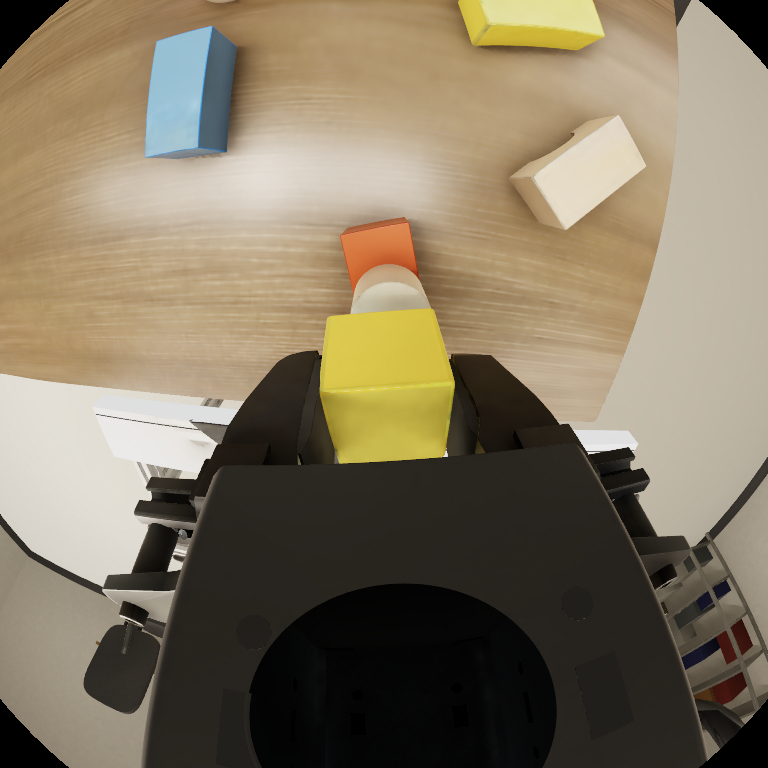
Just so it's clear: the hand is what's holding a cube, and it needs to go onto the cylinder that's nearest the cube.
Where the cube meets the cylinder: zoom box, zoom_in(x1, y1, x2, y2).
zoom_in(280, 260, 520, 500)
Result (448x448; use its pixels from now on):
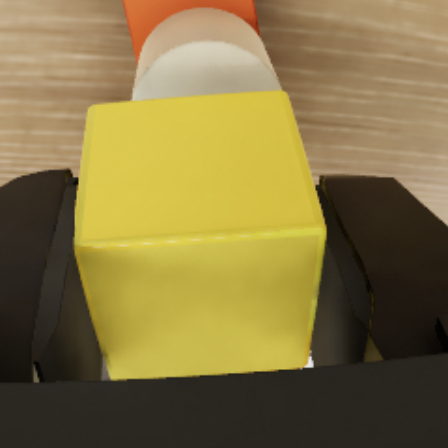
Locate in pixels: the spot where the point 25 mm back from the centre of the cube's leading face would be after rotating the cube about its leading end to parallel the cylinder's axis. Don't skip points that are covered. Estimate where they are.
(195, 260)
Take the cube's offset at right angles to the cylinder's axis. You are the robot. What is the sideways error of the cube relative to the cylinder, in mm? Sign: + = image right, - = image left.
-3.0 mm
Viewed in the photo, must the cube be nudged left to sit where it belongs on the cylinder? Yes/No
No
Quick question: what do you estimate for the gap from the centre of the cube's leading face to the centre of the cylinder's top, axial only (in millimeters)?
21.6 mm
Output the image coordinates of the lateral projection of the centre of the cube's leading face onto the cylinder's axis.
(212, 167)
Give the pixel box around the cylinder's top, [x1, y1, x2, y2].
[128, 41, 285, 186]
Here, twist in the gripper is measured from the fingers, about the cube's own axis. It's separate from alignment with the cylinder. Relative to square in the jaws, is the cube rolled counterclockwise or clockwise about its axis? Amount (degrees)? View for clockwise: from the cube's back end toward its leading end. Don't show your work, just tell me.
counterclockwise, 1°
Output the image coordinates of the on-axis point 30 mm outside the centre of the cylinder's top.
(214, 192)
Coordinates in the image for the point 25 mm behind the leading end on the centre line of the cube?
(202, 293)
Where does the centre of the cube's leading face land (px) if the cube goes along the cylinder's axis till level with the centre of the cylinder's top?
(191, 120)
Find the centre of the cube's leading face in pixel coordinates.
(193, 171)
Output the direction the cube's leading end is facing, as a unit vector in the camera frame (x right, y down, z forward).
[-0.05, -0.71, 0.71]
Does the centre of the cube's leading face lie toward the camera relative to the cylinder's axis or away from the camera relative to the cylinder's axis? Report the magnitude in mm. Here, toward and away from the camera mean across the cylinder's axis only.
away, 0.5 mm
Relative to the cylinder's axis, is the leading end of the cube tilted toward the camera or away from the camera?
toward
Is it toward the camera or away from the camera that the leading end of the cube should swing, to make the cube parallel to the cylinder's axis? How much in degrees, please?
away, 13°
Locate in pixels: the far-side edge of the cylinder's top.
(211, 187)
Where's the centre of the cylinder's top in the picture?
(207, 117)
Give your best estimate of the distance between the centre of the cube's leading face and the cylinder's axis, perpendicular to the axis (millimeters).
3.1 mm
